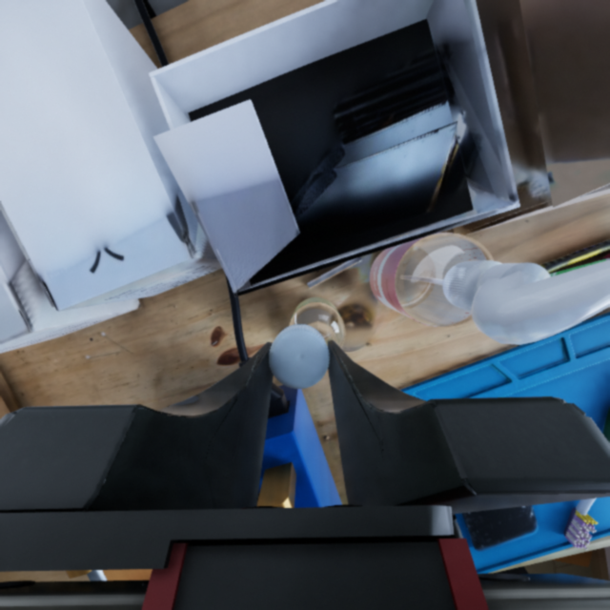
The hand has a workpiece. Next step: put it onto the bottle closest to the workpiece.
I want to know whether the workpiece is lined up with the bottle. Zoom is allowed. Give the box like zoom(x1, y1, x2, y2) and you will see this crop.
zoom(240, 280, 370, 410)
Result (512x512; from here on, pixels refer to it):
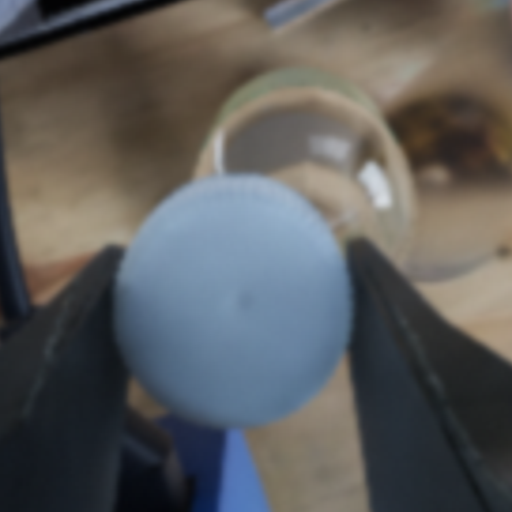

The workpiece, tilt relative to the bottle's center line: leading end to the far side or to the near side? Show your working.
If it were straight, the workpiece would be seen about 18° from end-on
It's seen about 11° from end-on
Its rear end leans 18 - 11 = 7° to the near side, so its leading end points to the far side
Answer: far side

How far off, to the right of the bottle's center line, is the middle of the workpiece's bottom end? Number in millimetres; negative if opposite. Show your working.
Leading end at (235, 277), bottle at (306, 271)
Gap along the axis ≈ 6.3 mm
Pushed straight on, it lands at (237, 265)
Its miss has a component of 69.5 px left
Scale that way ≈ 6.41 px/mm
Offset = 69.5 / 6.41 = 10.8 mm
Answer: -10.8

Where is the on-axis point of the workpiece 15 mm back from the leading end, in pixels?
(233, 299)

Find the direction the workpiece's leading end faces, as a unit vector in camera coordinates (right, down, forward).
[0.00, -0.02, 1.00]

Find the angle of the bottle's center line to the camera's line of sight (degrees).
18°

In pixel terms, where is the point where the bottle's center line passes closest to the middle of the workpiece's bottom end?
(307, 284)
